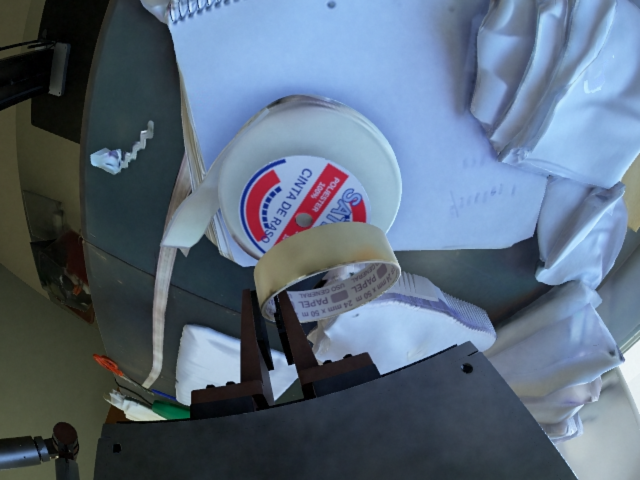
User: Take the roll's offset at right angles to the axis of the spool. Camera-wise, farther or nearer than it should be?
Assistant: Farther
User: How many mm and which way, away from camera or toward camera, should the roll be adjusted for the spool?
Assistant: 17.4 mm toward the camera.
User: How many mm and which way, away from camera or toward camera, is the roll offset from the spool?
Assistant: 17.4 mm away from the camera.
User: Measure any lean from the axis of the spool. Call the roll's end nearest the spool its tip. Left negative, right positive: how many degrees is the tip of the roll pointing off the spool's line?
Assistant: -17.7°
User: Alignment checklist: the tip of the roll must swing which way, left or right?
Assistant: right
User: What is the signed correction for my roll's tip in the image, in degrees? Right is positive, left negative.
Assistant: 17.7°
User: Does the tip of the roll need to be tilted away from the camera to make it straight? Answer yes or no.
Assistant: yes
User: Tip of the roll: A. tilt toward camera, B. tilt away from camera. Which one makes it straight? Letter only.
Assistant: B
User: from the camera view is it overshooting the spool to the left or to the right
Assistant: to the right
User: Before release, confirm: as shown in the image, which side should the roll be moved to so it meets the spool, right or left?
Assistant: Left
